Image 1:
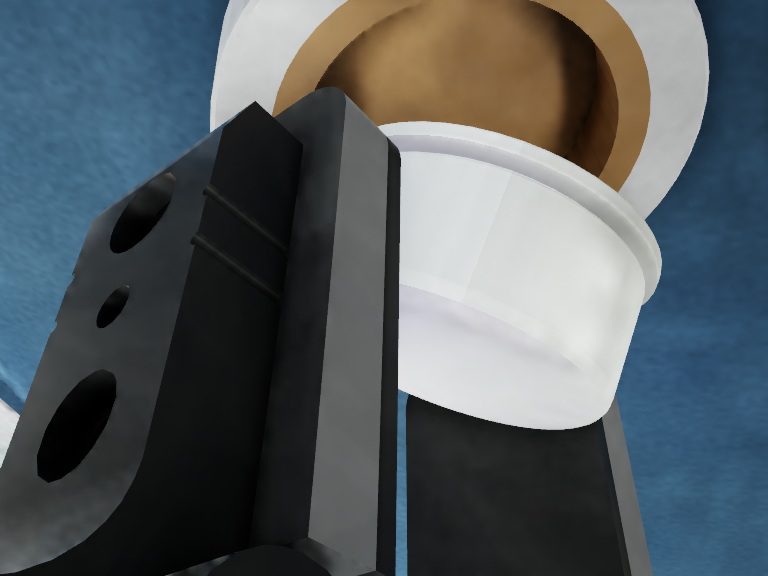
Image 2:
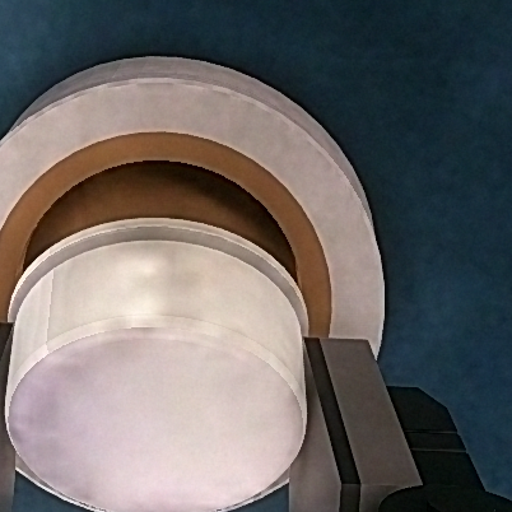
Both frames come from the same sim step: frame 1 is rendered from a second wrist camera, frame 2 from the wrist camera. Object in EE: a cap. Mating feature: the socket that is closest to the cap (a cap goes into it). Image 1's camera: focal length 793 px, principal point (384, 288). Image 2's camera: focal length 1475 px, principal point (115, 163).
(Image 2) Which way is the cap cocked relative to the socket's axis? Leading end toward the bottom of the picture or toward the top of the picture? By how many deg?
34° up

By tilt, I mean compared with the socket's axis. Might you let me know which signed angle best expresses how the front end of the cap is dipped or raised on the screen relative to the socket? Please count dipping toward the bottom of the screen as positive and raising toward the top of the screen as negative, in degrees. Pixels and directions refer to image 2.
-34°

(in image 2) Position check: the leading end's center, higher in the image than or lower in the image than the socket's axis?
higher

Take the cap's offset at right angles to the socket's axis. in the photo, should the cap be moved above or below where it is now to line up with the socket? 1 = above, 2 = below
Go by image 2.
2
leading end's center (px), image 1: (488, 229)
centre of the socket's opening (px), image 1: (460, 145)
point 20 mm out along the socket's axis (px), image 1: (492, 278)
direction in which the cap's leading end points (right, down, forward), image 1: [0.36, -0.86, 0.35]
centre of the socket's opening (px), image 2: (157, 304)
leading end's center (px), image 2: (157, 326)
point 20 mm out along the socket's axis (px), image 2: (152, 346)
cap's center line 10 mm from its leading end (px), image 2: (155, 399)
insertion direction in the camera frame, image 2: [0.05, -0.12, 0.99]
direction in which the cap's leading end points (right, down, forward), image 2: [0.05, -0.65, 0.76]
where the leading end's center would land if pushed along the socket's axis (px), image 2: (160, 299)
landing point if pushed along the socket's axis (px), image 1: (467, 144)

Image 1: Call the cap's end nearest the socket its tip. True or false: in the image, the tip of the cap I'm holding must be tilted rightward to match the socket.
False

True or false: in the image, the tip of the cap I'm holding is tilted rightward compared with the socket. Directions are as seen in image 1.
True
